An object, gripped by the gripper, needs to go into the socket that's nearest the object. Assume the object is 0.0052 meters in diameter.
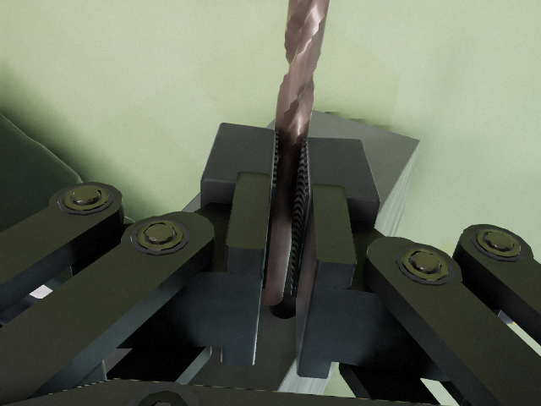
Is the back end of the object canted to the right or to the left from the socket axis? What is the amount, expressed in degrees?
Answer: Right, 5.7°
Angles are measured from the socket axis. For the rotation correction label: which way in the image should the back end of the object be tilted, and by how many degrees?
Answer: Left, 5.7°
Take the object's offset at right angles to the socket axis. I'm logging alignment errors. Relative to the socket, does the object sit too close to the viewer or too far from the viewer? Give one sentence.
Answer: It sits too far from the viewer.
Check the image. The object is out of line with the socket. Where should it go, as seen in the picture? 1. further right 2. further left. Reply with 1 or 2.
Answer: 1
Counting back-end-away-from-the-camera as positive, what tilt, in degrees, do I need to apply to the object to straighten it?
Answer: -7.7 degrees
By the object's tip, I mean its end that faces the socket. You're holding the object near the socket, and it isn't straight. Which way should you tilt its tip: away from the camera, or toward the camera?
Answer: away
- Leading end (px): (268, 295)
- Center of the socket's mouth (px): (284, 305)
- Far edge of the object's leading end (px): (269, 285)
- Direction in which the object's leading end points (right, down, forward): [-0.10, 0.82, 0.56]
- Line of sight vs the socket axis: 36.1°
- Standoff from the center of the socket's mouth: 1.8 mm
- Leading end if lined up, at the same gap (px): (284, 299)
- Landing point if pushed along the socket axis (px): (268, 301)
